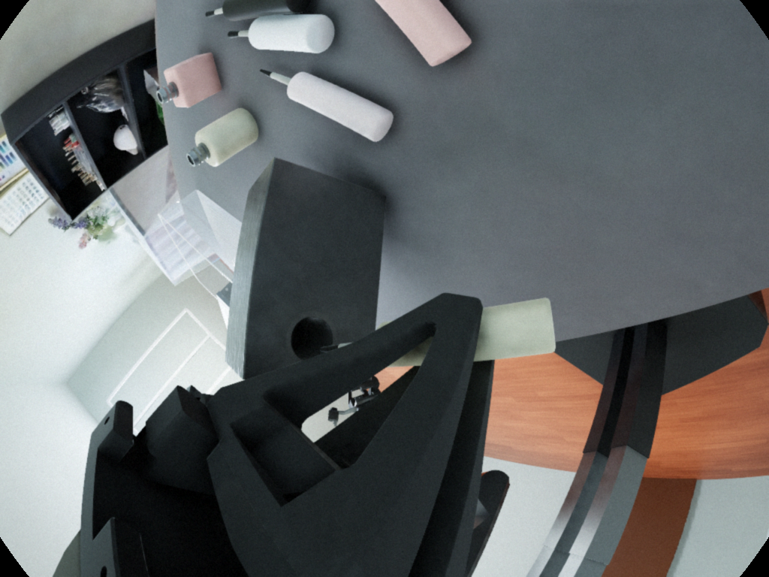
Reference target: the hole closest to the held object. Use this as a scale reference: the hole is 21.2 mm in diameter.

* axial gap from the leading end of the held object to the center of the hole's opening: 17.5 mm
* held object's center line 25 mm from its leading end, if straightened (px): [354, 357]
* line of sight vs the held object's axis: 47.1°
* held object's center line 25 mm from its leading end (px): [372, 345]
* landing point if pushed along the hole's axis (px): [304, 345]
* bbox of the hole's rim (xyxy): [291, 316, 332, 362]
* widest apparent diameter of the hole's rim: 46 px
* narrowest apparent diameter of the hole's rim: 42 px
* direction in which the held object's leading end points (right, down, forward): [-0.85, 0.17, 0.50]
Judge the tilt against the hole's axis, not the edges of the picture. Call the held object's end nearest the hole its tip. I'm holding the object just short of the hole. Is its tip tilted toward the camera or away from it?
Toward the camera.
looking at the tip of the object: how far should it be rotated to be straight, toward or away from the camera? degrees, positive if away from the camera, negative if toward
+19.1°
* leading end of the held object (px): [321, 349]
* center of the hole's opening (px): [312, 339]
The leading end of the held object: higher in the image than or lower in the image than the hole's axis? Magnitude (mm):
lower, 3.3 mm
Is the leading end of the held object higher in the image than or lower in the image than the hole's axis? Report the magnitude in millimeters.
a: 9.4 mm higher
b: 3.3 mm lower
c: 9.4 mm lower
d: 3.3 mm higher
b
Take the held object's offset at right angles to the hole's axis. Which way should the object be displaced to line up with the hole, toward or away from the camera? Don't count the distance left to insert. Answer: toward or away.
away
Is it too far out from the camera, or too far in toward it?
Too far in toward the camera, 3.4 mm.
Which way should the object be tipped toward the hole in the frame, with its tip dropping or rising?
rising
